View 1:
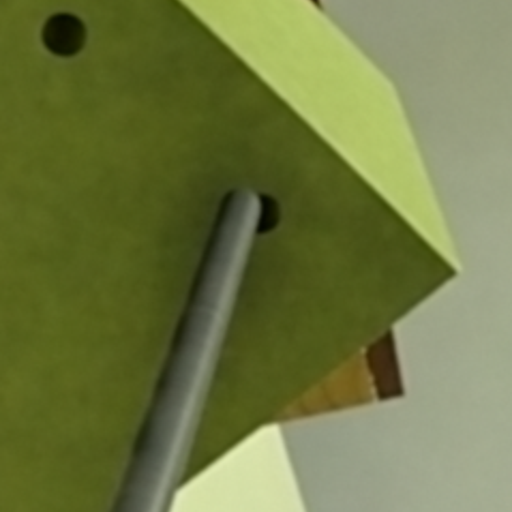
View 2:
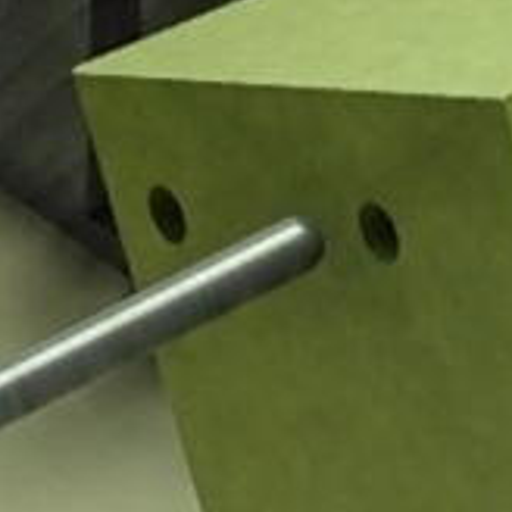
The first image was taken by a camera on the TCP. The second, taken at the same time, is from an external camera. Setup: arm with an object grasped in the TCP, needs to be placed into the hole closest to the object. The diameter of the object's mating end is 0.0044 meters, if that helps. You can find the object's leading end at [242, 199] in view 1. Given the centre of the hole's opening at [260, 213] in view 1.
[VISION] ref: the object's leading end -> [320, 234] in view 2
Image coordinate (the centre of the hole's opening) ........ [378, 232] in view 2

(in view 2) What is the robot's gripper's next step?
Swing the object's tail end 3.4 degrees toward the top of the picture and 9.3 degrees nearer to the camera, pivoting on its leading end. Shift the object 1.6 mm toward the bottom of the picture and 3.4 mm nearer to the camera. Then push it straight in.
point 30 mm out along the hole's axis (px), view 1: [274, 362]
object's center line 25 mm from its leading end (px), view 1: [206, 311]
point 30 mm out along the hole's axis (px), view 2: [52, 373]
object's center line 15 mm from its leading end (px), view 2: [152, 319]
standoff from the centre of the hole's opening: 2.7 mm
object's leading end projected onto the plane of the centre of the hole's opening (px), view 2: [349, 221]
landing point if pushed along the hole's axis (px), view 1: [241, 188]
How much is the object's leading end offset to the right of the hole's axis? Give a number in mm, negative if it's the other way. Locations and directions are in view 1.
-1.8
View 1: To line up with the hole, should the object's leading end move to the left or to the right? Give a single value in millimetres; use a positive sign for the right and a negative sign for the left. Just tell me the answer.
1.8
